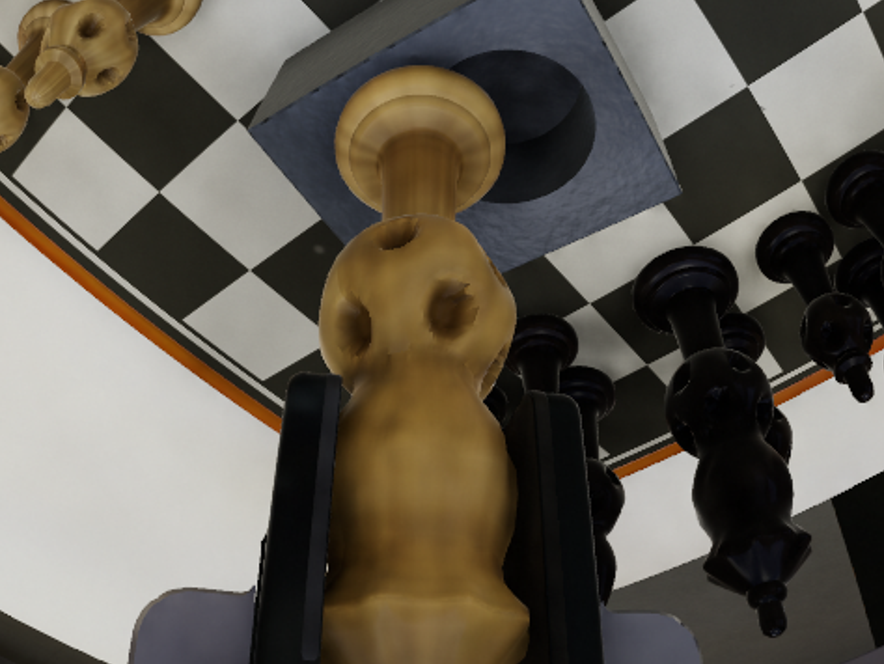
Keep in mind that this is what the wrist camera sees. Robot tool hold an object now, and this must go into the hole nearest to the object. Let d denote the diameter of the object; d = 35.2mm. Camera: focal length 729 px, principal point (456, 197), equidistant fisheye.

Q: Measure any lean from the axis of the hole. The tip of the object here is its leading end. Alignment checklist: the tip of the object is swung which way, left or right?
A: left
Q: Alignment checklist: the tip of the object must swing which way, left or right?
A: right
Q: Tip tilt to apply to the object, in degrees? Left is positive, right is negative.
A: -4.3°
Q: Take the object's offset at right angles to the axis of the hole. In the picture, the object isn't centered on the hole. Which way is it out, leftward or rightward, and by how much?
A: Leftward, 18 mm
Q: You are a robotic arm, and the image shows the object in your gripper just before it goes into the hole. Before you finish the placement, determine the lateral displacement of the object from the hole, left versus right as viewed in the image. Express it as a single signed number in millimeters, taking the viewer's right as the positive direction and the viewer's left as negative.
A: -18 mm
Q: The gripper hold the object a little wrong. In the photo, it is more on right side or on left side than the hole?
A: Left side
